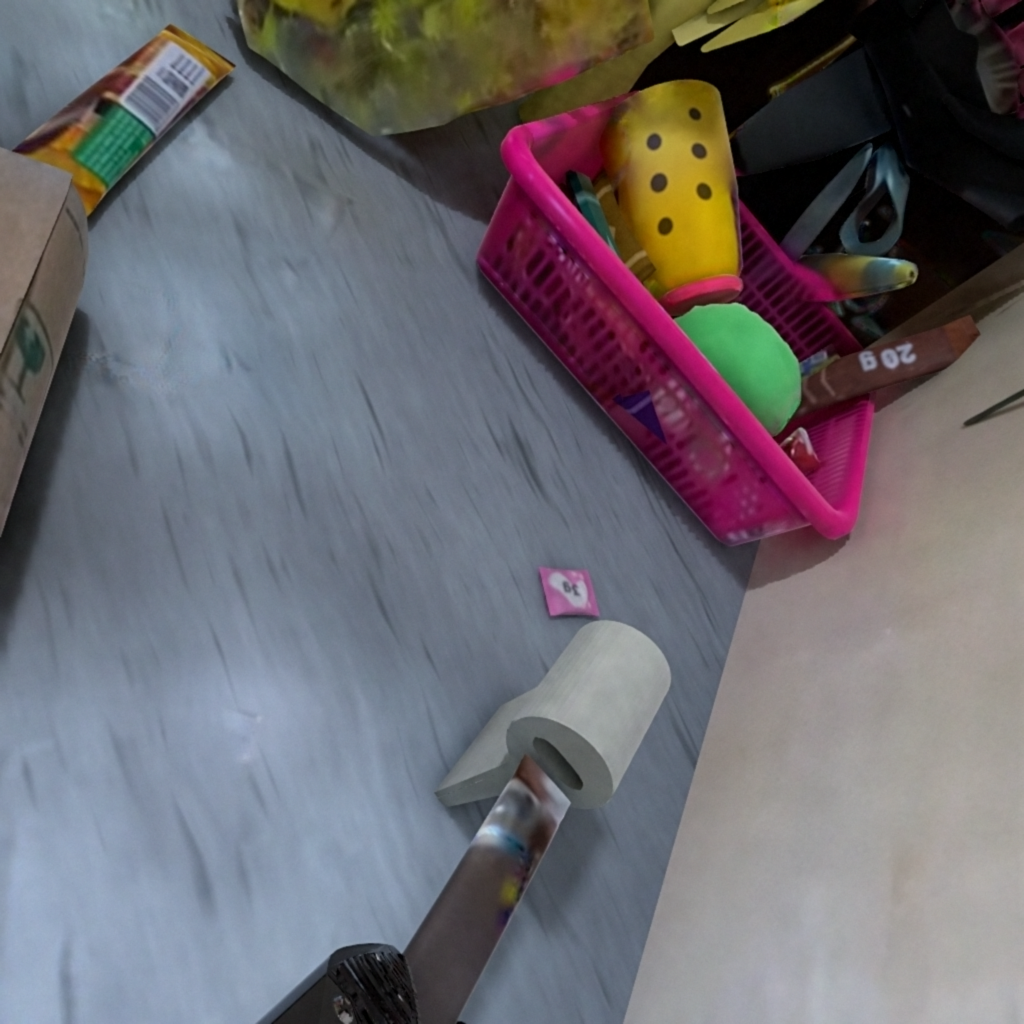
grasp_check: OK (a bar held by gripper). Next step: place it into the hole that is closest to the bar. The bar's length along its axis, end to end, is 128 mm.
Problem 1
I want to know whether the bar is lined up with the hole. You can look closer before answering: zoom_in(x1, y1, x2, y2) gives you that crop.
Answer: zoom_in(330, 680, 650, 1000)
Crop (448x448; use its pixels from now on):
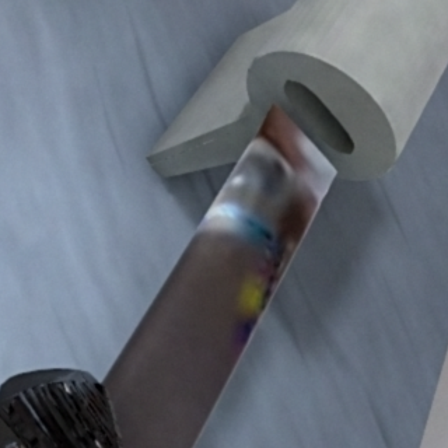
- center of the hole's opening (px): (318, 117)
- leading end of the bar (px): (306, 136)
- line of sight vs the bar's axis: 57°
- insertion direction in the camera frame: [0.50, -0.46, 0.73]
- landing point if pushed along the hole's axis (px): (312, 126)
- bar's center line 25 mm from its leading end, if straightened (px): (251, 224)

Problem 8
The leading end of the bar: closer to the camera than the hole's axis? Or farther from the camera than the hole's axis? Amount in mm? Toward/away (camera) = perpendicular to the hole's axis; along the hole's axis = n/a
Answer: 4.5 mm farther

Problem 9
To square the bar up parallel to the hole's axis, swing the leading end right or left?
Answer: right

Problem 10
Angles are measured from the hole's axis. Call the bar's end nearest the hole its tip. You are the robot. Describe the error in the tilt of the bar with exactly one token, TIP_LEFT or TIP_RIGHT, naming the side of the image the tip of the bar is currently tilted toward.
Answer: TIP_LEFT
